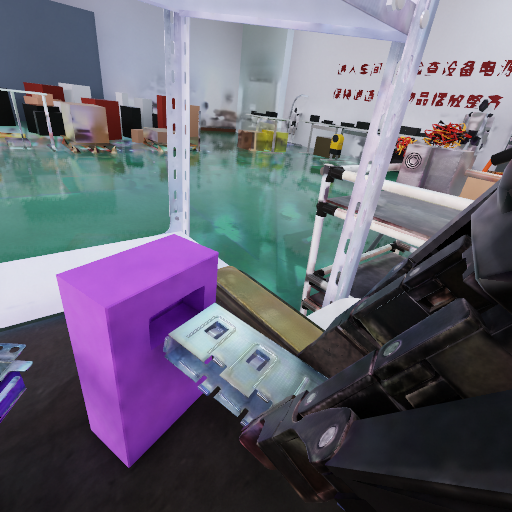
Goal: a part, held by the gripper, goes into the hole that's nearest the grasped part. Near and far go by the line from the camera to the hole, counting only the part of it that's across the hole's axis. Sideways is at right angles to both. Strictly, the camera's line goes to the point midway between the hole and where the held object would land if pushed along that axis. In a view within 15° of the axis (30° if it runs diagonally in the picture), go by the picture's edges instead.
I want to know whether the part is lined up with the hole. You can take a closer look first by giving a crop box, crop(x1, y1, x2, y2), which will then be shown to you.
crop(70, 250, 320, 500)
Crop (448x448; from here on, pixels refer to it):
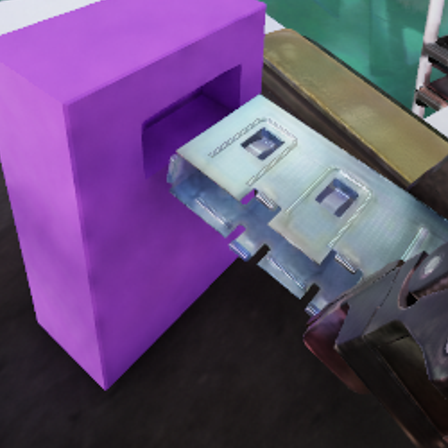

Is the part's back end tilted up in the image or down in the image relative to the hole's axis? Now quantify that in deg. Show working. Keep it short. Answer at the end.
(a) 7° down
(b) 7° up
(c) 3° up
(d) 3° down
Leading end at [213, 136]
50 mm back along its center line: [367, 258]
If it were straight, that would be at [375, 233]
The difference has a component of 26.8 px down in the image
At about 4.64 px/mm, that's 26.8 / 4.64 = 5.8 mm
Its back end leans asin(5.8 / 50) = 7° that way, so its leading end points up in the image
=> a

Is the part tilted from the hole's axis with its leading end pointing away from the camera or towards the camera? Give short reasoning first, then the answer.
If it were straight, the part would be seen about 58° from end-on
It's seen about 67° from end-on
Its back end leans 67 - 58 = 9° away from the camera, so its leading end points towards the camera
=> towards

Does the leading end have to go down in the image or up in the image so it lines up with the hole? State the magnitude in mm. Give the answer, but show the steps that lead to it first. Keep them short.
Leading end at [213, 136], hole at [196, 117]
Gap along the axis ≈ 6.0 mm
Pushed straight in, it lands at [197, 127]
Its miss has a component of 8.2 px down in the image
Scale that way ≈ 3.88 px/mm
Offset = 8.2 / 3.88 = 2.1 mm
=> up, 2.1 mm

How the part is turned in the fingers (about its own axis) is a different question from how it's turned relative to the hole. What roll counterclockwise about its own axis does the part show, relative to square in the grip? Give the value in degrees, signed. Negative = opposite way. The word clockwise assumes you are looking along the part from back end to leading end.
-3

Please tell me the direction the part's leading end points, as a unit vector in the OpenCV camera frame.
[-0.80, -0.49, 0.35]

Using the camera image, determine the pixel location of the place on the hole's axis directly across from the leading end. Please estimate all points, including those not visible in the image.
[212, 126]
